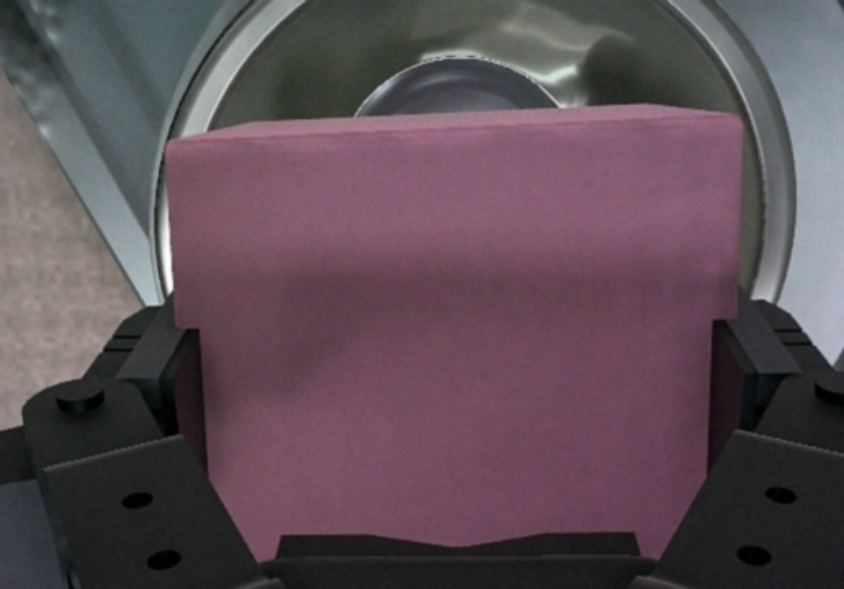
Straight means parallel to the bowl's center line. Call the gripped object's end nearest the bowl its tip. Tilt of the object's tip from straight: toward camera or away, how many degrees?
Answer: Away, 11°
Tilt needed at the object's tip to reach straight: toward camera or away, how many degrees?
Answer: Toward, 11°
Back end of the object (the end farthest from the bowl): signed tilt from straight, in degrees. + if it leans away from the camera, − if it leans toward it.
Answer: -11°
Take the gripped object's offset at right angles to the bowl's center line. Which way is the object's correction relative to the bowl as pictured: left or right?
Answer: Right
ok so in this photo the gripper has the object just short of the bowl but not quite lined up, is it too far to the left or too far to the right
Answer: too far to the left
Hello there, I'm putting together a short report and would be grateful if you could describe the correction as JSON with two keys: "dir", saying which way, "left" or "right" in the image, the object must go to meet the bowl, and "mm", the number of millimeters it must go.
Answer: {"dir": "right", "mm": 9.6}
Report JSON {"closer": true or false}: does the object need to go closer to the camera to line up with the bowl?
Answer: {"closer": false}
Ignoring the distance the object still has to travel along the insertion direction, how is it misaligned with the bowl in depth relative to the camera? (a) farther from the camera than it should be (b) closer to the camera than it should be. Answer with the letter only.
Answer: b
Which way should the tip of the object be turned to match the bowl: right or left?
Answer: Left
